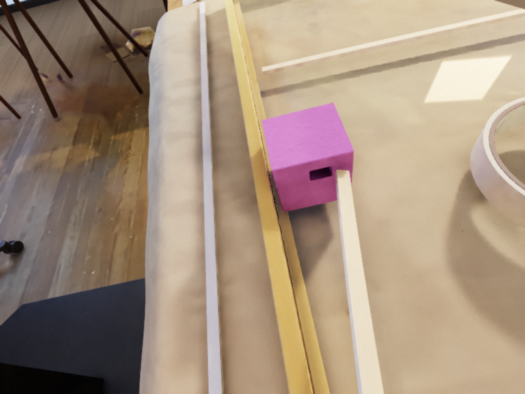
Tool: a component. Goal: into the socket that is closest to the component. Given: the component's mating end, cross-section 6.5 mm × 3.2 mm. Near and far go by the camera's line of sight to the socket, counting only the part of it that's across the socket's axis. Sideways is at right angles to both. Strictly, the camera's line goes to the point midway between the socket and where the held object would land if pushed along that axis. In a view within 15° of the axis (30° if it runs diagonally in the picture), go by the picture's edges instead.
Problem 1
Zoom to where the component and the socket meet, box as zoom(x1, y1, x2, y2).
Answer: zoom(280, 140, 380, 240)
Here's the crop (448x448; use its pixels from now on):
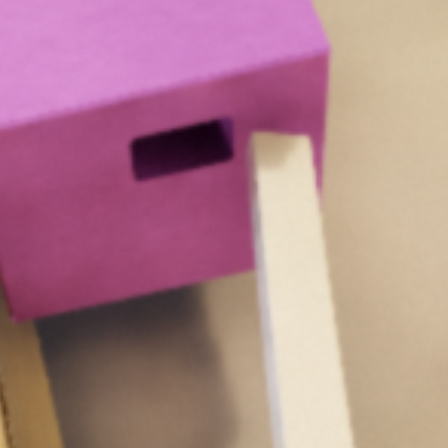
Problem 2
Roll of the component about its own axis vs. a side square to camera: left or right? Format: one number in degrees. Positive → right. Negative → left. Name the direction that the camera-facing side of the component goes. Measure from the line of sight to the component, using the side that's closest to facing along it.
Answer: 20
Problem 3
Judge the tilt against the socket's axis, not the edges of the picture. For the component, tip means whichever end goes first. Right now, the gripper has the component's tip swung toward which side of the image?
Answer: Right
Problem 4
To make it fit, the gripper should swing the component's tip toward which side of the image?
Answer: Left
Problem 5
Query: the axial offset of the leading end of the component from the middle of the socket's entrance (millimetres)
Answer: 3.4
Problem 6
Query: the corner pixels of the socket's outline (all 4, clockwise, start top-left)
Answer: (129, 139), (232, 115), (233, 160), (134, 182)
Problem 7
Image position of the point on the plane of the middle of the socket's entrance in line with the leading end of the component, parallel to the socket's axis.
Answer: (268, 120)
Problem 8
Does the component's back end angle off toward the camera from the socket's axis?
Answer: Yes
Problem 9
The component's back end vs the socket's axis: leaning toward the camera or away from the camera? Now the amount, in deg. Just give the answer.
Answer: 10 deg toward
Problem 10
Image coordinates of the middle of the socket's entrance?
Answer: (182, 149)
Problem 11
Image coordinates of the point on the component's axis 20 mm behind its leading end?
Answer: (302, 293)
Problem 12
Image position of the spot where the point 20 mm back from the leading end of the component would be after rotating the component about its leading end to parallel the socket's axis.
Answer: (338, 307)
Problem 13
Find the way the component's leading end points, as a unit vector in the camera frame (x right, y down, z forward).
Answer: [0.06, -0.73, 0.68]
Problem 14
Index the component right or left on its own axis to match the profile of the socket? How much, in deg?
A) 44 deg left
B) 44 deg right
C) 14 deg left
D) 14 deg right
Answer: C
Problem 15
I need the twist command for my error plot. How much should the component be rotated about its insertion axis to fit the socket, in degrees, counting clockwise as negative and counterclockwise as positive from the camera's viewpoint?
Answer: 14°
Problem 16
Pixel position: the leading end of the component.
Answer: (277, 144)
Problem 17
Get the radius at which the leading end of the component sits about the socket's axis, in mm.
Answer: 9.1
